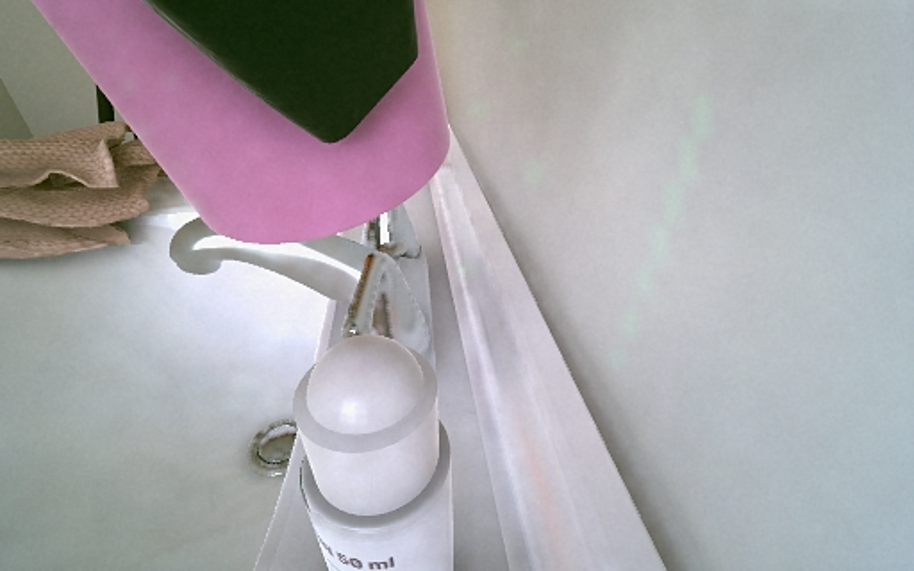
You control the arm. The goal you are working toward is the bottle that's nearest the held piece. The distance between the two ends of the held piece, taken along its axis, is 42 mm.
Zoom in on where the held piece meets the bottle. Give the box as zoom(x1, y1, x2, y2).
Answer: zoom(80, 40, 500, 460)
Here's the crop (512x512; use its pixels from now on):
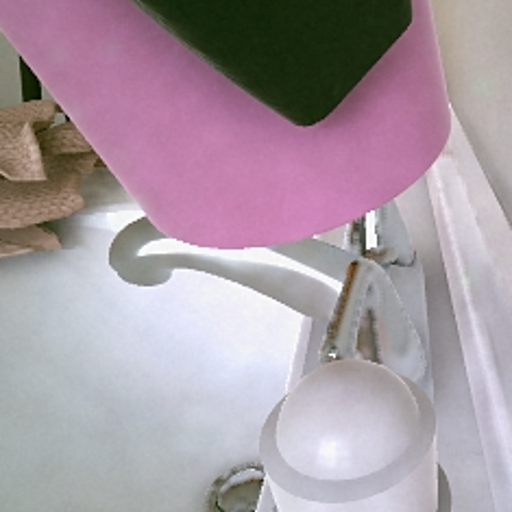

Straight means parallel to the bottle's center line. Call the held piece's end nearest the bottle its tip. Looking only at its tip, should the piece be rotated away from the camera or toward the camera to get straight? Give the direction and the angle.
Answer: Toward the camera, 10°

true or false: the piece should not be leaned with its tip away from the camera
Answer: true

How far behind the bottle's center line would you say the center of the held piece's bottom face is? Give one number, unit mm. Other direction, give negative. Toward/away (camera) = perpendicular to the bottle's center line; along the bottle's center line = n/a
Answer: +0.2

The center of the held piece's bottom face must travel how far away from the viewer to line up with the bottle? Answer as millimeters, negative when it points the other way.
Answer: -0.2
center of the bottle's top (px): (342, 378)
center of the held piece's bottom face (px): (301, 146)
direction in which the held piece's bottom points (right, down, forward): [0.15, 0.66, 0.74]
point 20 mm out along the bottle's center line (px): (325, 274)
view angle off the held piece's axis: 64 degrees
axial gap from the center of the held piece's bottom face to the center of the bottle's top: 38.0 mm
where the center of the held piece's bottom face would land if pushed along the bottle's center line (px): (340, 377)
